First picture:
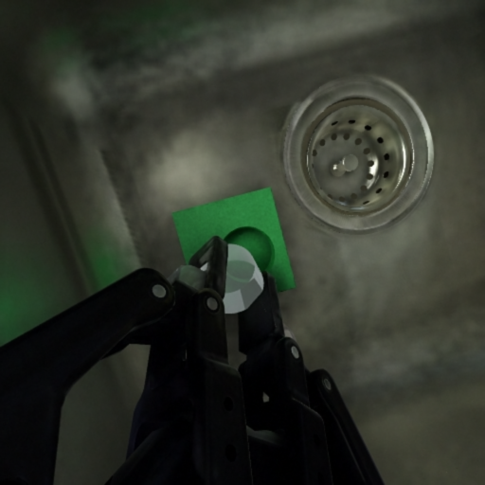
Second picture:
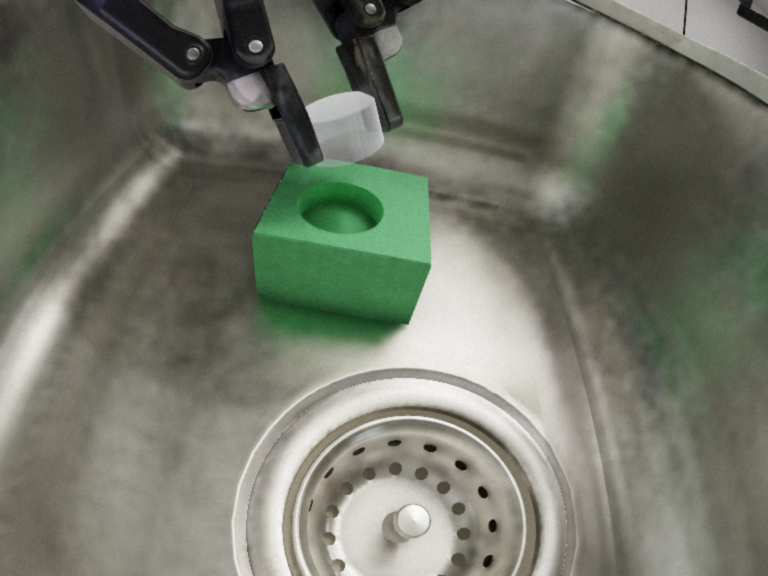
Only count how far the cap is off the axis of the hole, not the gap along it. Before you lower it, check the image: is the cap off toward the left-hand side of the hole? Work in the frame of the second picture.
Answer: Yes
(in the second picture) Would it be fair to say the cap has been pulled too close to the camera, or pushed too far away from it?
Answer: pushed
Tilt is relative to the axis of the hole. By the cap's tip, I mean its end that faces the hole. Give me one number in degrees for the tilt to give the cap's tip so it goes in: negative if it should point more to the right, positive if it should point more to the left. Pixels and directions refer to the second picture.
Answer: +22°
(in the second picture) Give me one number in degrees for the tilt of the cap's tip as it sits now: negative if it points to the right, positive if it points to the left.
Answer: -22°
